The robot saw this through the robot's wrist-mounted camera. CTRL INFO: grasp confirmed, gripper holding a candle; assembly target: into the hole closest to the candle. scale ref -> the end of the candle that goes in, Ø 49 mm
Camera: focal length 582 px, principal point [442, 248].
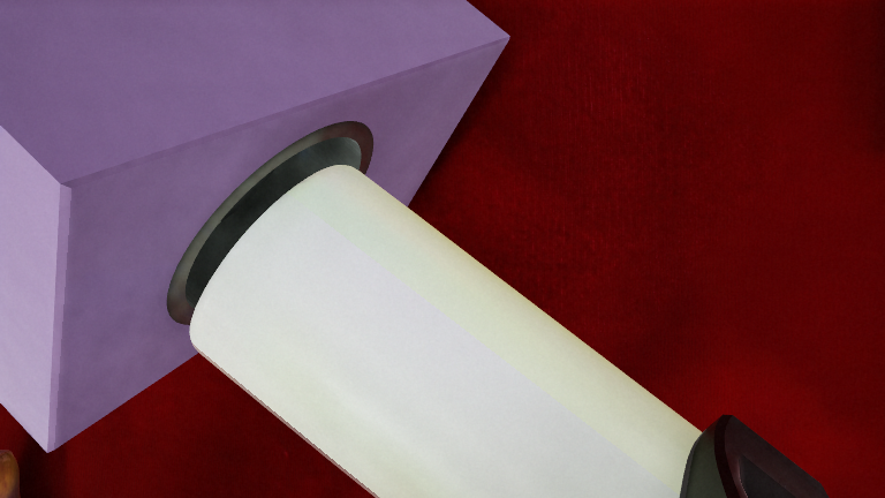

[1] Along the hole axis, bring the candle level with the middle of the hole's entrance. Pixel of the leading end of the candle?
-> [254, 233]
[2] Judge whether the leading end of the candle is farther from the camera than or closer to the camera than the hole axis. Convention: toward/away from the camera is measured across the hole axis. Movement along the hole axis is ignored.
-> closer
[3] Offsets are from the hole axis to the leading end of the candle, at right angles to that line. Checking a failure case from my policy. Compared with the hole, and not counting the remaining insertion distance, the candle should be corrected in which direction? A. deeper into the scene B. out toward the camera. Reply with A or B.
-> A
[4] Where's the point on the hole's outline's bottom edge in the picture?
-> [197, 310]
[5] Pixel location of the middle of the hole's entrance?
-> [281, 226]
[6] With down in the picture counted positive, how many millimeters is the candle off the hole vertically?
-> 5 mm
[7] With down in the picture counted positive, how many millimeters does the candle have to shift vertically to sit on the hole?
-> -5 mm
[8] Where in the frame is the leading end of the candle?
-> [278, 255]
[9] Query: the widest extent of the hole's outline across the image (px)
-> 233 px
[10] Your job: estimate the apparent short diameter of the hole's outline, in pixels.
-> 82 px
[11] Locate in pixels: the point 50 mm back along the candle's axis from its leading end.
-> [467, 405]
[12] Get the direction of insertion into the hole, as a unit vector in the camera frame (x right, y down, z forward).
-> [-0.74, -0.66, 0.13]
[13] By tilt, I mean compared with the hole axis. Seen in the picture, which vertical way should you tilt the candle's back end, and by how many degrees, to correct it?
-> Down, 4°
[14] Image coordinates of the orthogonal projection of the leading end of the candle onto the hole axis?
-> [303, 246]
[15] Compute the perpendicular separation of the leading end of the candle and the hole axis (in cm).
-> 1.0 cm
